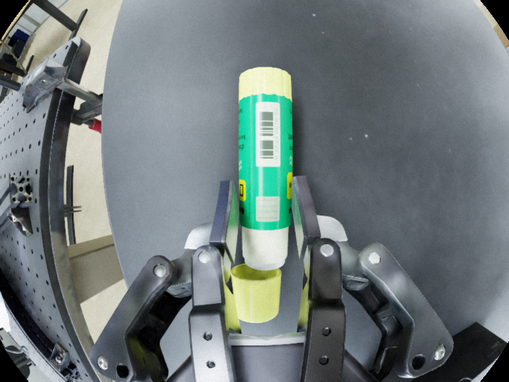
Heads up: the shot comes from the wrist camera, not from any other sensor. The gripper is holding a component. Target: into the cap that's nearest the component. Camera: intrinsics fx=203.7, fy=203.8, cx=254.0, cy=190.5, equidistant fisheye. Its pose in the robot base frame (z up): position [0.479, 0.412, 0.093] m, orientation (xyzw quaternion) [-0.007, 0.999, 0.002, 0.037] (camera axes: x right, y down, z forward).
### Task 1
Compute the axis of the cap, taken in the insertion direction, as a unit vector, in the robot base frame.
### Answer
[0.00, 1.00, 0.01]
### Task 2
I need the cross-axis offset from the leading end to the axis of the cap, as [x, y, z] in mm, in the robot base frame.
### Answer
[5.1, 0.0, 3.1]
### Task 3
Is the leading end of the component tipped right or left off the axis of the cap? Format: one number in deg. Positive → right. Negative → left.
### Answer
+0.6
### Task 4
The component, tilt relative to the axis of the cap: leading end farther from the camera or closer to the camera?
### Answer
farther
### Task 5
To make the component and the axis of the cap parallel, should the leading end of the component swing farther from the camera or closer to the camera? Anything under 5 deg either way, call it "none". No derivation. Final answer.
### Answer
closer
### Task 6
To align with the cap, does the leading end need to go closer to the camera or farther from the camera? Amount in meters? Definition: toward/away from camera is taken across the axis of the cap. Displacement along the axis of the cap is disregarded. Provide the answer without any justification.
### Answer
0.003 m closer
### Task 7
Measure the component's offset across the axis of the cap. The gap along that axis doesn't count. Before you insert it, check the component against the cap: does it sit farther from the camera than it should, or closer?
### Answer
Farther
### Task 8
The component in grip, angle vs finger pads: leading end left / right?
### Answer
left
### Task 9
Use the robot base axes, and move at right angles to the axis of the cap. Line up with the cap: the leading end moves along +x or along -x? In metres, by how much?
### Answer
0.005 m +x
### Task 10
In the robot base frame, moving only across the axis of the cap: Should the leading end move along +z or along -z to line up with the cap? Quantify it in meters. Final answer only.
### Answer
0.003 m +z
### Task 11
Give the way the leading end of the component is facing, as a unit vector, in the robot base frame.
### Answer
[-0.01, 0.99, -0.12]
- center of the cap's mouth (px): [256, 271]
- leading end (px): [264, 261]
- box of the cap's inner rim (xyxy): [233, 263, 278, 280]
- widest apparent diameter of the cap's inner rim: 45 px
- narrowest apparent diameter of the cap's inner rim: 17 px
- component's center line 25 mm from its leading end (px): [265, 222]
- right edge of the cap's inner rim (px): [278, 271]
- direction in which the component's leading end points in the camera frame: [0.00, 0.99, 0.12]
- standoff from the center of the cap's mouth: 0.006 m
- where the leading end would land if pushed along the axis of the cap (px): [264, 269]
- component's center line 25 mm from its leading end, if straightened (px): [265, 221]
